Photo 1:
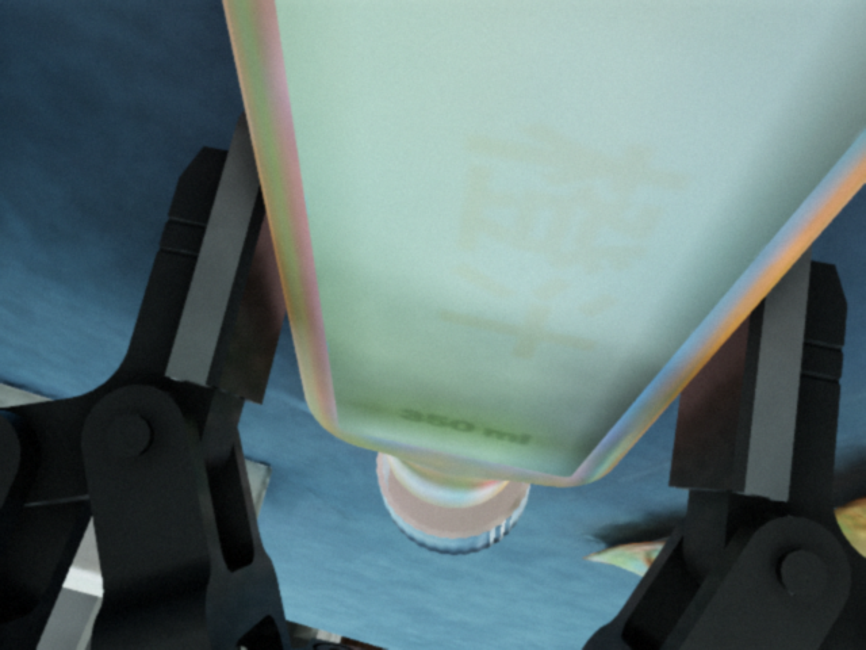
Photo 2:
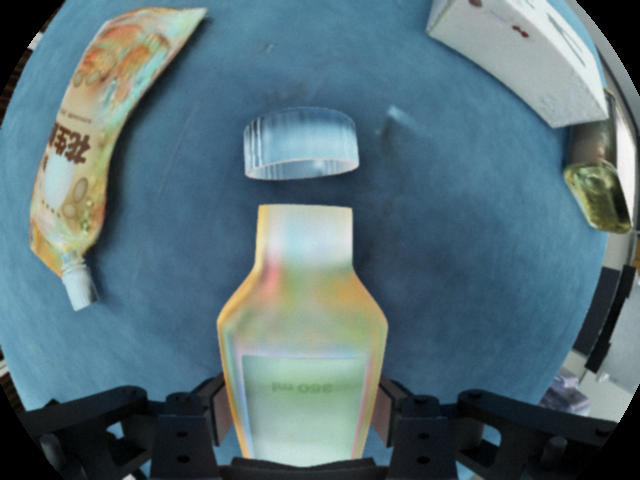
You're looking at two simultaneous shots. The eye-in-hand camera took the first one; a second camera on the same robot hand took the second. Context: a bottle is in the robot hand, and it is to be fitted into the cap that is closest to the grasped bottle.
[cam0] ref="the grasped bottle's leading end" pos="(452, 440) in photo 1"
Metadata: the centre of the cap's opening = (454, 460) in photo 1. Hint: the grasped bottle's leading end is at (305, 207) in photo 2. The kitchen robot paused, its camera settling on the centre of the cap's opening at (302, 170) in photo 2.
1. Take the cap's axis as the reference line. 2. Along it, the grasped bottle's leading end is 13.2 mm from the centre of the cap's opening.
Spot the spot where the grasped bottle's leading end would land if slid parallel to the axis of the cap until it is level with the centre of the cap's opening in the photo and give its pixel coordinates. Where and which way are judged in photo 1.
(453, 460)
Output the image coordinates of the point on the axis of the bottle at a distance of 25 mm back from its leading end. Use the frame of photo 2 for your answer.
(303, 275)
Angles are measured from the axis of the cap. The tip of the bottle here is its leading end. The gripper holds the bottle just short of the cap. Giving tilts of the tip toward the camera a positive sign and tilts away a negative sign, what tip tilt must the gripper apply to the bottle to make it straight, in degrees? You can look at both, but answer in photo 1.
+3°
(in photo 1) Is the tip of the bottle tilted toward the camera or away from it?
away
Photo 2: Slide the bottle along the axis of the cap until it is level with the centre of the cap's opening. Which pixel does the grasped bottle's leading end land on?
(302, 170)
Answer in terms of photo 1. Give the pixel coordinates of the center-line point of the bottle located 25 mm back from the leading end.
(463, 398)
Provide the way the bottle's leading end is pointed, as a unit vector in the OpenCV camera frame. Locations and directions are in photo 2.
[0.04, -1.00, -0.09]
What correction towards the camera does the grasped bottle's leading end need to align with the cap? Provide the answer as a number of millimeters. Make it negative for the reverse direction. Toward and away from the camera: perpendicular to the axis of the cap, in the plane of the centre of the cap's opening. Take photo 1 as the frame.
-0.1
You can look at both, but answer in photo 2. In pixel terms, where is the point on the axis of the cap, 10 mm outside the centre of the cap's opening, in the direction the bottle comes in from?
(304, 198)
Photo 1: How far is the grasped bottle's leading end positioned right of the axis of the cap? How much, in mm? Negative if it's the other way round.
-0.1
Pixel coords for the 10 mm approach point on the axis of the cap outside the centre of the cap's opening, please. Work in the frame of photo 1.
(453, 445)
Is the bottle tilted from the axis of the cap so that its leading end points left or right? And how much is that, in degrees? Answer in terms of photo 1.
6° left
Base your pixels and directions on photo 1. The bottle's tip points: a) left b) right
a
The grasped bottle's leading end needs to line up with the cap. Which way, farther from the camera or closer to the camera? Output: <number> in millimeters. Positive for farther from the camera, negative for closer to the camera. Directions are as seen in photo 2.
0.1
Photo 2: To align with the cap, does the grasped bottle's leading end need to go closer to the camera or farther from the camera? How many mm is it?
0.1 mm farther
